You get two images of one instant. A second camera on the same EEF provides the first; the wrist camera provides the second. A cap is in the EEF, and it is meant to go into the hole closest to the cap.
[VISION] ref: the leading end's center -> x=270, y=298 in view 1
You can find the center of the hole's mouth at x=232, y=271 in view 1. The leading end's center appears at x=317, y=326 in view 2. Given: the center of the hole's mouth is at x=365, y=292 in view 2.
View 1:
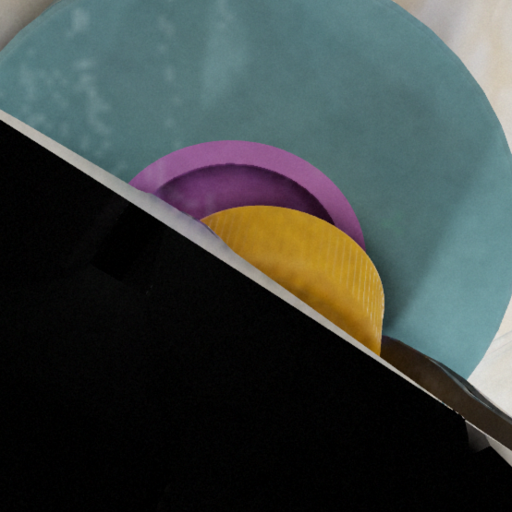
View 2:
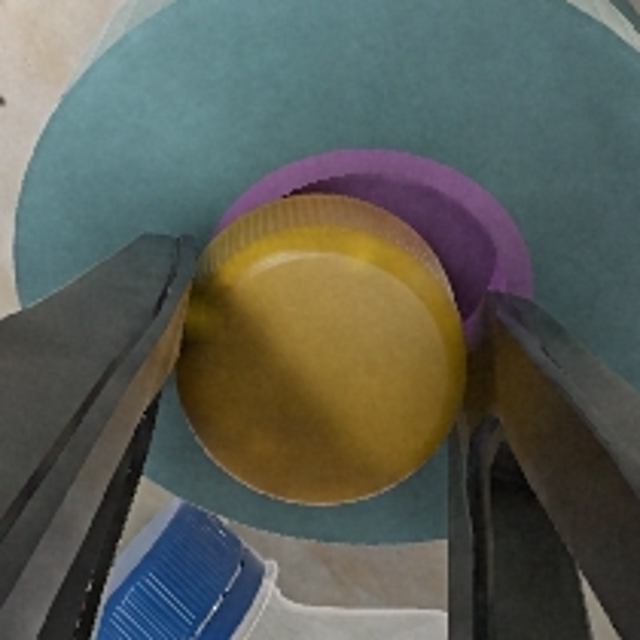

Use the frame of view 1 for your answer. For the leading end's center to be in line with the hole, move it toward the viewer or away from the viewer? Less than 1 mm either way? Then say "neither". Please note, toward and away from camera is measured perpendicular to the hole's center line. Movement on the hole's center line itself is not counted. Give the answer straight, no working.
toward

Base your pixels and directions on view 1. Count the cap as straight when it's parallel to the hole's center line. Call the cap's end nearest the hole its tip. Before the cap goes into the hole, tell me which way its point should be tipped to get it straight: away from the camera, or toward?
Away

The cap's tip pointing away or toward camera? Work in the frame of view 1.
toward

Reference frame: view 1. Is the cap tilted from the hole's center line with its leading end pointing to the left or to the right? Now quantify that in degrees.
right, 10°

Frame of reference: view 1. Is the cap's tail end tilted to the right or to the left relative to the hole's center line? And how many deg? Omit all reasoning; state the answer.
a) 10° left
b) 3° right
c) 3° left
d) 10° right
a

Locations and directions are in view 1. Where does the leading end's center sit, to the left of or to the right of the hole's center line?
right

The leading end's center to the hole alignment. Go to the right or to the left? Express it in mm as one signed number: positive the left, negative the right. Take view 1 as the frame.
5.1
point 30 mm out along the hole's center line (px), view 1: x=227, y=401
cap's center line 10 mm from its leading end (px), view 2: x=321, y=369
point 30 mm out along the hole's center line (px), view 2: x=373, y=513
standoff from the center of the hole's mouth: 5.2 mm
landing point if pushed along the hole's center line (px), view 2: x=318, y=296
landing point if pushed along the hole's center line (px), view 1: x=269, y=281
